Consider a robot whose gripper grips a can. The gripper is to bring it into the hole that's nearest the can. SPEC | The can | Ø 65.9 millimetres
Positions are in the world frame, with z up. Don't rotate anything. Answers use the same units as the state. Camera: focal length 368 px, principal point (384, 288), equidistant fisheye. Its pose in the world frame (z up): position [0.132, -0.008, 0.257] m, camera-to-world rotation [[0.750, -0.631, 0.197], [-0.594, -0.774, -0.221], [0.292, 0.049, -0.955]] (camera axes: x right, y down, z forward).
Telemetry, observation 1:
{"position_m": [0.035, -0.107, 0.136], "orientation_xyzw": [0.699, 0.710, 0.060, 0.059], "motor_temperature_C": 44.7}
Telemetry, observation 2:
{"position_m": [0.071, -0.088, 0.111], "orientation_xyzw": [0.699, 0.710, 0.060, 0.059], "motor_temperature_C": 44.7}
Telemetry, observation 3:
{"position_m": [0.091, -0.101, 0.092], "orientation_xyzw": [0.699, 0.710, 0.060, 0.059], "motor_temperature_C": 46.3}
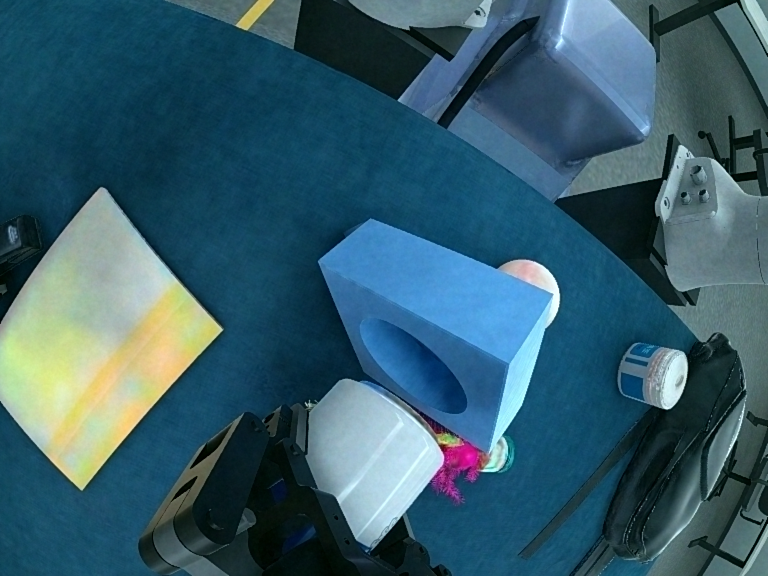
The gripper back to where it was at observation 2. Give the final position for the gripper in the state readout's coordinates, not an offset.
[0.071, -0.088, 0.111]
